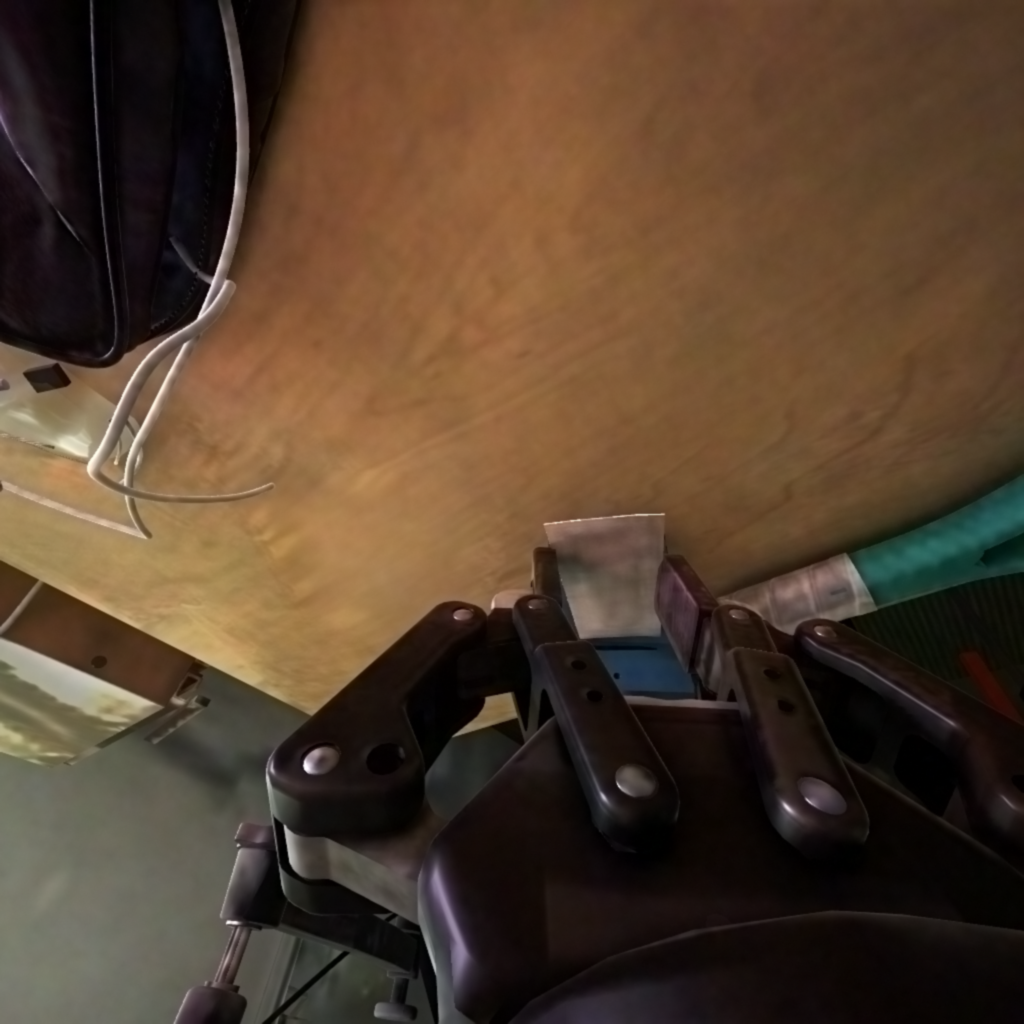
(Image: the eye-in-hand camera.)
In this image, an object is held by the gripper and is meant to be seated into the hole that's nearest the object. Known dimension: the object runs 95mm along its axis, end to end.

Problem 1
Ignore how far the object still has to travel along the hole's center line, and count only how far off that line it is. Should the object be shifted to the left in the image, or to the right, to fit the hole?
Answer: It should be shifted to the left.
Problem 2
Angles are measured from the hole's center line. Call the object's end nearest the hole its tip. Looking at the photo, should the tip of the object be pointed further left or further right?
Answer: It should be pointed further left.
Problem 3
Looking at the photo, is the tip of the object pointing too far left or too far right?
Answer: It's pointing too far right.
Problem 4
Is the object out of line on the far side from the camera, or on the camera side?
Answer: On the far side from the camera, 3.3 mm.
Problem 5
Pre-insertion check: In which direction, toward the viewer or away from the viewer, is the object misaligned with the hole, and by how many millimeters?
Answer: Away from the viewer, 3.3 mm
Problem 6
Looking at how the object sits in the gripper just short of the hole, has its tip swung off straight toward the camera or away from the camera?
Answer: Its tip has swung 14° away from the camera.
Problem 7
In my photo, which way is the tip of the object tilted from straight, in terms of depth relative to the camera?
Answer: Away from the camera
